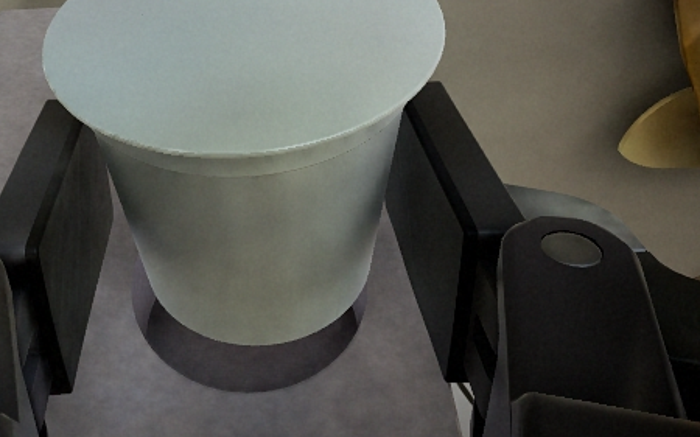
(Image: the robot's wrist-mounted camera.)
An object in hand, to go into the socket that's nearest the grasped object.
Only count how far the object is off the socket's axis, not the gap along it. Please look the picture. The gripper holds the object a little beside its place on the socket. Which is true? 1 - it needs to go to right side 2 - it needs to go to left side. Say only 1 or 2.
2
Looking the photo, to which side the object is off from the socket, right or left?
Right
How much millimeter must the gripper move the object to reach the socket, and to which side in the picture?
1.8 mm to the left
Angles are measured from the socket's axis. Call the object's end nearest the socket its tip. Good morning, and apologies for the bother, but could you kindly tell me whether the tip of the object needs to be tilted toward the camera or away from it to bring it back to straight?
Away
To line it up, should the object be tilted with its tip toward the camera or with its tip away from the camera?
Tilt it 8.0° with its tip away from the camera.
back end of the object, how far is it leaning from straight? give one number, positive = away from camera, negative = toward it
+8.0°
